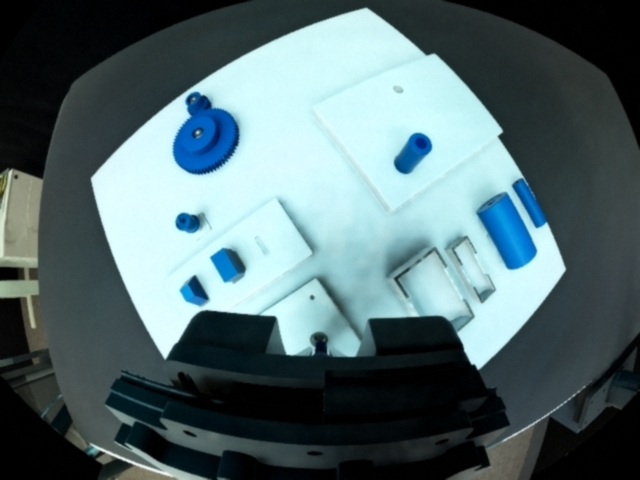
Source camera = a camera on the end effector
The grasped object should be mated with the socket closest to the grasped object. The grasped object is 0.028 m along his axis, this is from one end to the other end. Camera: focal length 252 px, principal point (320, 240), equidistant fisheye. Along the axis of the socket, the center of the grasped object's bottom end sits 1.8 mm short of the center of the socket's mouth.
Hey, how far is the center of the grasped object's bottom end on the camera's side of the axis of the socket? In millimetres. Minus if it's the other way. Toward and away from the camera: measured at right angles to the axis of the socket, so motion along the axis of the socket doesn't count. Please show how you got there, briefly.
Leading end at (321, 345), socket at (318, 339)
Gap along the axis ≈ 1.8 mm
Pushed straight in, it lands at (321, 344)
Its miss has a component of 4.8 px farther from the camera
Scale that way ≈ 1.27 px/mm
Offset = 4.8 / 1.27 = 3.8 mm
So: -3.8
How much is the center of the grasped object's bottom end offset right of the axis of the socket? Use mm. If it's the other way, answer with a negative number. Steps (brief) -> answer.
Leading end at (321, 345), socket at (318, 339)
Gap along the axis ≈ 1.8 mm
Pushed straight in, it lands at (321, 344)
Its miss has a component of 2.4 px right
Scale that way ≈ 1.38 px/mm
Offset = 2.4 / 1.38 = 1.7 mm
So: 1.7
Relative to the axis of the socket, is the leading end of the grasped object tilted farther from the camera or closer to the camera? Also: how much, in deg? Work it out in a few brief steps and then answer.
If it were straight, the grasped object would be seen about 19° from end-on
It's seen about 28° from end-on
Its back end leans 28 - 19 = 9° farther from the camera, so its leading end points closer to the camera
So: 9° closer
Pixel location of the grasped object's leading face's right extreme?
(326, 345)
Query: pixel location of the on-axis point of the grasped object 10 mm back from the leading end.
(320, 352)
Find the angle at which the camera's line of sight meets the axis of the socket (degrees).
18
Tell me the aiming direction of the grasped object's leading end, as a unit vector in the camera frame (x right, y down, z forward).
[0.02, -0.06, 1.00]
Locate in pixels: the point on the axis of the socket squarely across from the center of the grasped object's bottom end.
(318, 340)
